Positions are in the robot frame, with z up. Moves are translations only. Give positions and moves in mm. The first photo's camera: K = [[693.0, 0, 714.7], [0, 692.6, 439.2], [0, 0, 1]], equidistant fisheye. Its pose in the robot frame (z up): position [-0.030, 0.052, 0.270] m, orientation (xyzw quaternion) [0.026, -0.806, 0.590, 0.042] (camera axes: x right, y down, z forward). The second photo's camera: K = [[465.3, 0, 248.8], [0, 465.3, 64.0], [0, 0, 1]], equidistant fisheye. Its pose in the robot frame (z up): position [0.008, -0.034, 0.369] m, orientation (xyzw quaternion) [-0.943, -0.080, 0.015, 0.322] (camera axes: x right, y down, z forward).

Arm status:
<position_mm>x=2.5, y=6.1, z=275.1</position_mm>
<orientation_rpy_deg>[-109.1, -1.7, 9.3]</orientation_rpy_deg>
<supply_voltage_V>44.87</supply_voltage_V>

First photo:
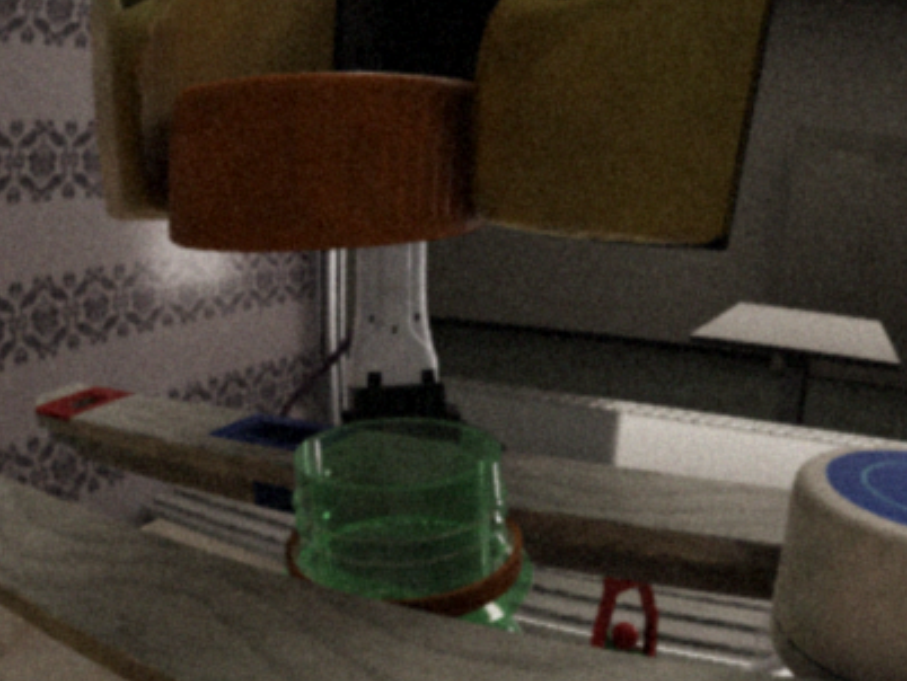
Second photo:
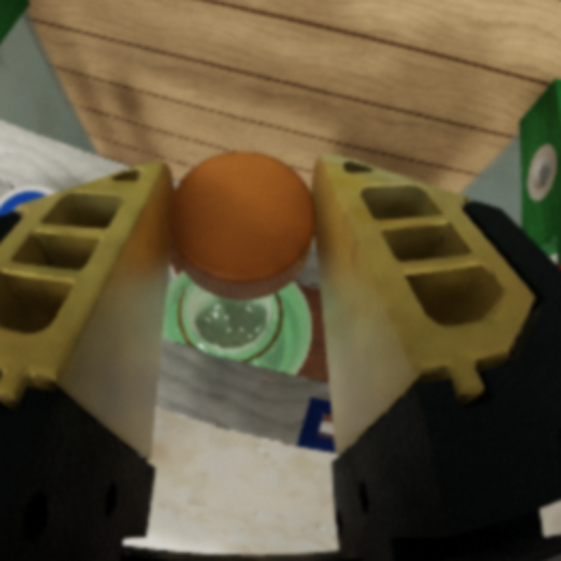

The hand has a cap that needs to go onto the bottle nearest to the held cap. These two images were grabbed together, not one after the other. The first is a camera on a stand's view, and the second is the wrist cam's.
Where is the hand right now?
x=2.5, y=6.1, z=275.1
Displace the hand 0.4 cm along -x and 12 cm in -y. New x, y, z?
x=-1.5, y=-113.9, z=275.1
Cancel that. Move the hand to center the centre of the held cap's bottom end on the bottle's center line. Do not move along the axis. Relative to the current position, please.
x=-1.0, y=-13.3, z=0.0
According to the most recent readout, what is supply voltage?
44.87 V
